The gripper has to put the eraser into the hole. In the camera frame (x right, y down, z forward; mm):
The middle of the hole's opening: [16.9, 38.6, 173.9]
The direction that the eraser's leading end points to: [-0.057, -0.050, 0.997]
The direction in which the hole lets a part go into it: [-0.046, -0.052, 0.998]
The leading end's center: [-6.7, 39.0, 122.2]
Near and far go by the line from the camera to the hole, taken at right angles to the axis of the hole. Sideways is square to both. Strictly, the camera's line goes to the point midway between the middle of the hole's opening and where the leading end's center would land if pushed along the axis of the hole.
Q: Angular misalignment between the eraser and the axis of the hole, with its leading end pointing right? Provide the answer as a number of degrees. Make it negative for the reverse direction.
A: -0.6
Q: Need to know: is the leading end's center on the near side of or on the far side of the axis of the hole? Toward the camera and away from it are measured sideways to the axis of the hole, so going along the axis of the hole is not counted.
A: near side
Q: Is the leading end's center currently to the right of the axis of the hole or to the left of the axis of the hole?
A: left
